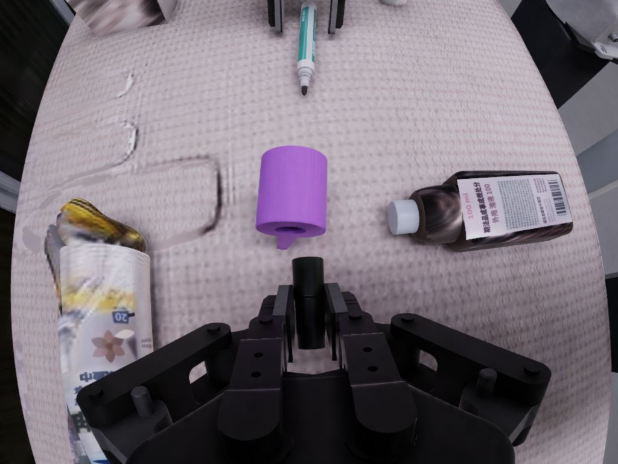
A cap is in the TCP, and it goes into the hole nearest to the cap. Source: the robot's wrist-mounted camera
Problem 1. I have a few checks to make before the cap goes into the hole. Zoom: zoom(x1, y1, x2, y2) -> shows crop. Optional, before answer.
zoom(220, 200, 430, 410)
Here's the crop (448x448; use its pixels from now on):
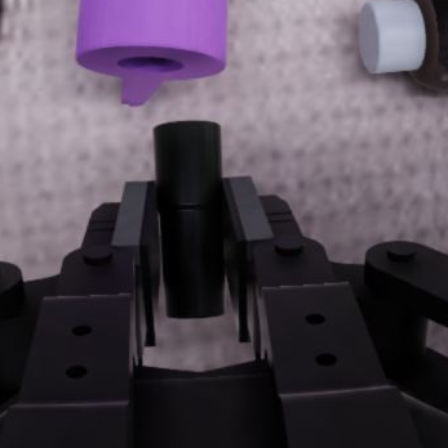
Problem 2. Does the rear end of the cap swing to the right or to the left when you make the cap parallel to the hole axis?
Left
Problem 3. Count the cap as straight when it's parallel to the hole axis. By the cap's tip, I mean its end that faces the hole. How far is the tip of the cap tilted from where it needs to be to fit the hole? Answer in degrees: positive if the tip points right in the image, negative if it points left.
-5°
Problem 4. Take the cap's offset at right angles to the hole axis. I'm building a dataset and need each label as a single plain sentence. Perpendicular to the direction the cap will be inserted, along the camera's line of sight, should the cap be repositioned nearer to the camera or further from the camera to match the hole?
It should be repositioned further from the camera.
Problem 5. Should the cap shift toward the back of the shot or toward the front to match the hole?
Toward the back
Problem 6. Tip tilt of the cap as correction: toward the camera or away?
As correction, the tip should be tilted 3° toward the camera.
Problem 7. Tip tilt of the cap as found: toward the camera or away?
As found, the tip is tilted 3° away from the camera.
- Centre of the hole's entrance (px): (150, 64)
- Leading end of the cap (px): (186, 127)
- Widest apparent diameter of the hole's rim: 67 px
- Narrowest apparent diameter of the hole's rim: 15 px
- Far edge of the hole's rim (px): (151, 72)
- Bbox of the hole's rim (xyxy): [117, 56, 184, 72]
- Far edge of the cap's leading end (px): (185, 133)
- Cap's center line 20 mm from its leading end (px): (190, 212)
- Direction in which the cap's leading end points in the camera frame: [-0.05, -0.96, 0.28]
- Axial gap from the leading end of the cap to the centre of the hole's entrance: 16 mm
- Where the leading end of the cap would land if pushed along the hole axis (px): (189, 59)
